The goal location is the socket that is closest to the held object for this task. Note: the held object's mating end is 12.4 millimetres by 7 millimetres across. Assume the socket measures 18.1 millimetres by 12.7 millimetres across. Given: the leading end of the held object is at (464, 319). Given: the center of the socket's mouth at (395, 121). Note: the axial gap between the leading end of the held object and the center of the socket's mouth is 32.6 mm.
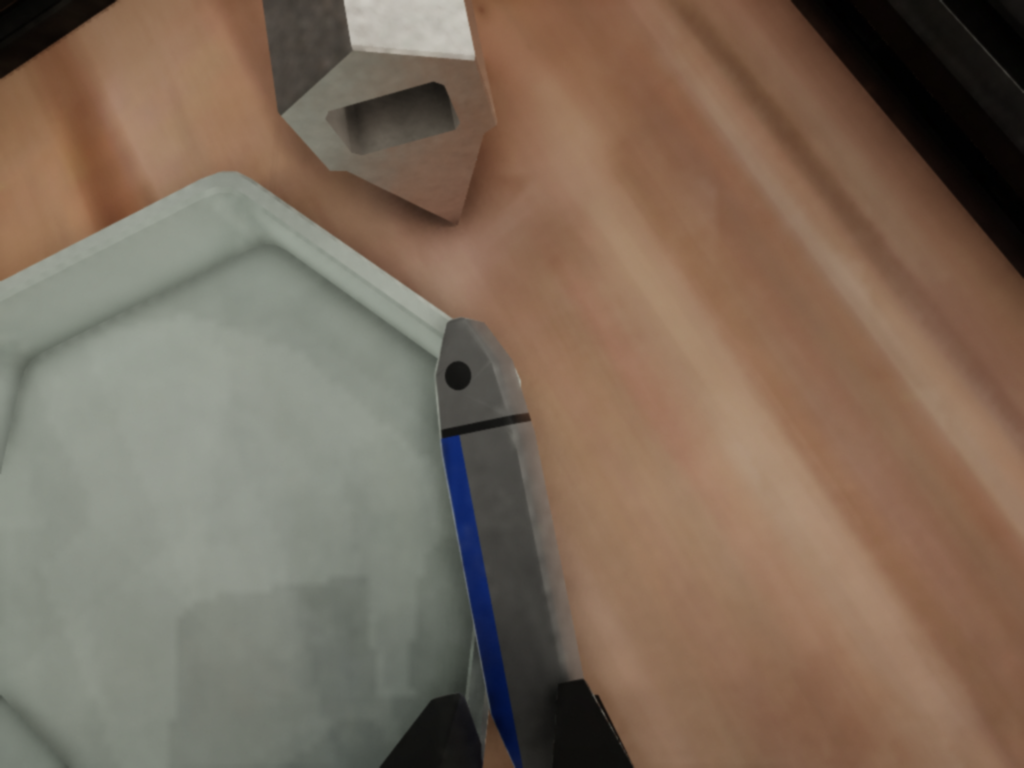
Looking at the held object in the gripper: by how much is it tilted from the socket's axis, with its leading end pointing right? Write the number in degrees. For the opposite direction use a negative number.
-1
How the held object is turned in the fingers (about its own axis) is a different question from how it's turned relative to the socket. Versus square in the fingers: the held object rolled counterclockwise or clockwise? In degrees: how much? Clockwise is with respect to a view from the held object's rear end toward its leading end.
12° counterclockwise
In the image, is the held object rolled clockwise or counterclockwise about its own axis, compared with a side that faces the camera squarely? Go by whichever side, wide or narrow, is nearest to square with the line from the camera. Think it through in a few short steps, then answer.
Across its leading end, its midline runs from (450, 323) to (478, 315)
Square to the camera, that would run from (448, 322) to (479, 316)
So it's rolled about 24° counterclockwise
Answer: Counterclockwise
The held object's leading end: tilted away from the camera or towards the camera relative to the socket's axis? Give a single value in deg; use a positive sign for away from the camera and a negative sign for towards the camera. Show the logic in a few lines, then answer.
If it were straight, the held object would be seen about 73° from end-on
It's seen about 80° from end-on
Its rear end leans 80 - 73 = 7° away from the camera, so its leading end points towards the camera
Answer: -7
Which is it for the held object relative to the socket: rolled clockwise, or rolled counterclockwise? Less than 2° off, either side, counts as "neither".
Counterclockwise
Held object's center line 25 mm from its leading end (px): (498, 493)
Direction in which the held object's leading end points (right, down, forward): [-0.19, -0.98, 0.07]
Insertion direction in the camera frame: [-0.19, -0.96, 0.19]
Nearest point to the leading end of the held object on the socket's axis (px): (431, 325)
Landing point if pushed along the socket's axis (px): (426, 116)
